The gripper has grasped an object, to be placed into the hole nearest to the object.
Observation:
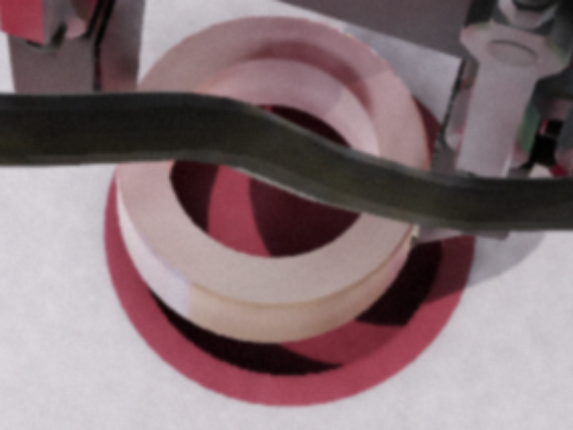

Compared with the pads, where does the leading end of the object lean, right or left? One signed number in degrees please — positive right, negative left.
0
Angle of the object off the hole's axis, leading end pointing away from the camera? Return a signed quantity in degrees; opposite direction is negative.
-1
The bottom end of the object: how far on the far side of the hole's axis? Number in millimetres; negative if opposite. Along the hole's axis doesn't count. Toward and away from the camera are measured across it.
2.3
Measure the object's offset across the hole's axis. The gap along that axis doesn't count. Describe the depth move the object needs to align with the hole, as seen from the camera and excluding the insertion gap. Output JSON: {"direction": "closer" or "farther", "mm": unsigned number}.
{"direction": "closer", "mm": 2.3}
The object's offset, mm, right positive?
-2.7 mm
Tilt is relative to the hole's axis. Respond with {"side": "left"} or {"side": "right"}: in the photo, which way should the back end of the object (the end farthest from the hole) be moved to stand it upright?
{"side": "left"}
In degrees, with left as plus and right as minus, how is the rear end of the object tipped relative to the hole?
-4°
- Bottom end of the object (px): x=268, y=199
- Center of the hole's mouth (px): x=289, y=225
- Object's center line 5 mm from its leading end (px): x=269, y=186
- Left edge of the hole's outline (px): x=135, y=239
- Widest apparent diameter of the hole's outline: 309 px
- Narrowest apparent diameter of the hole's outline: 293 px
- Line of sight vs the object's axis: 20°
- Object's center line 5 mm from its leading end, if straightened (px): x=267, y=187
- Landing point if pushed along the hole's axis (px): x=269, y=211
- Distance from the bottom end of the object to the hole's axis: 3.5 mm
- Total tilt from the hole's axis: 4°
